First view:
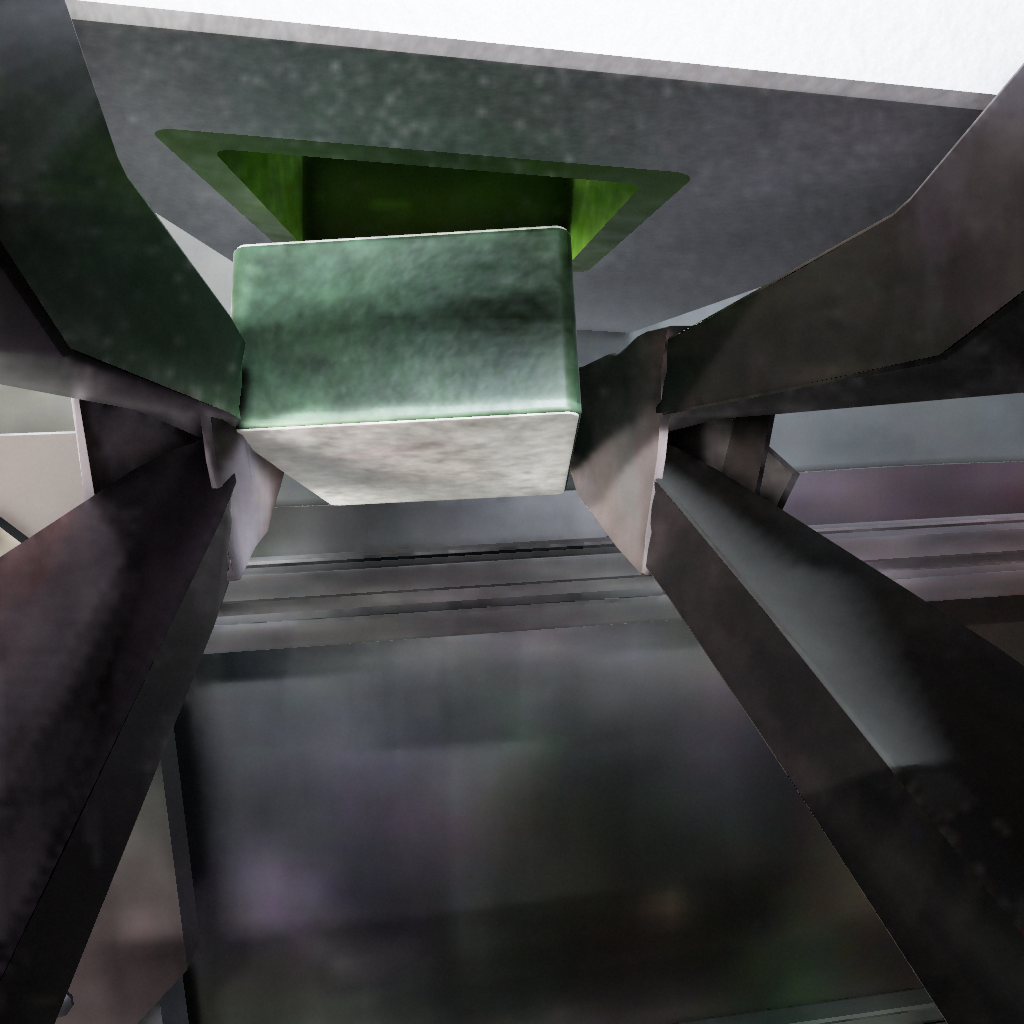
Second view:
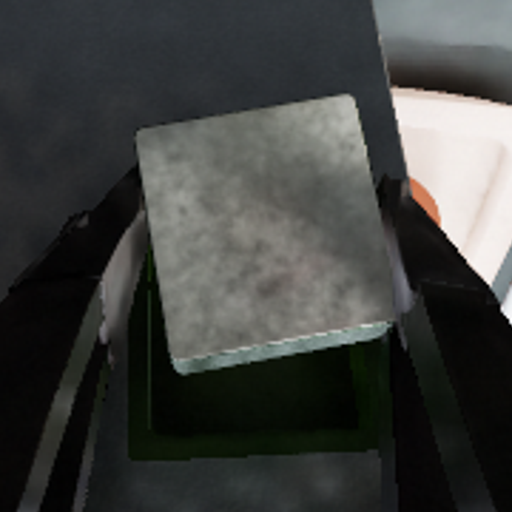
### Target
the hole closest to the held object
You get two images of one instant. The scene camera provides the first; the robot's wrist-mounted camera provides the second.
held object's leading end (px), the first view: (426, 315)
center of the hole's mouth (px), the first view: (436, 223)
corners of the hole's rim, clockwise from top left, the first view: (210, 148), (642, 184), (566, 266), (304, 248)
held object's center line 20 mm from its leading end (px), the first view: (429, 461)
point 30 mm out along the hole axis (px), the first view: (429, 482)
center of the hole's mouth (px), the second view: (254, 328)
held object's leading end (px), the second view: (260, 249)
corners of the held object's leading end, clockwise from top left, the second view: (141, 165), (339, 132), (384, 337), (175, 376)
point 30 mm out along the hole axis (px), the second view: (267, 234)
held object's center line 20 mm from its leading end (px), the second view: (264, 223)
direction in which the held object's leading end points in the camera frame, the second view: [-0.03, 0.28, 0.96]
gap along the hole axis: 9.1 mm
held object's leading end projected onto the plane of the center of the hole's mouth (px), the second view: (257, 276)
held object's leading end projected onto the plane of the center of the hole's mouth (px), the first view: (428, 243)

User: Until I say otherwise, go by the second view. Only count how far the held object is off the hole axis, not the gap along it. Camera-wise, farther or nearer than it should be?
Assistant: Farther

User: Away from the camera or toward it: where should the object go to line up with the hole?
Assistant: Toward it

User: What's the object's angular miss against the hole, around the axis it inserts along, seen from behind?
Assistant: 7 degrees counterclockwise

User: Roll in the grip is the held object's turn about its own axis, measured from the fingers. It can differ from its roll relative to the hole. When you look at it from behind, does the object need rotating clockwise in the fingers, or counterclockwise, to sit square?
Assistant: clockwise

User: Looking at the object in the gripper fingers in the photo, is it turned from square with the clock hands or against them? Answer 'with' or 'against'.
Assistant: against

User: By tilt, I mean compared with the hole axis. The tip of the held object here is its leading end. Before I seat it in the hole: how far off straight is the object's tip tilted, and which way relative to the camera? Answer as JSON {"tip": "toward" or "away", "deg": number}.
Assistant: {"tip": "away", "deg": 21}

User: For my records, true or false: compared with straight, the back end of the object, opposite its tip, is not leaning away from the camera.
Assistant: True

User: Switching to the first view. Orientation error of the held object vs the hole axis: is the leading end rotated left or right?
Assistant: left

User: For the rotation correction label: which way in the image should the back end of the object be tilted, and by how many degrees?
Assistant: Left, 3°
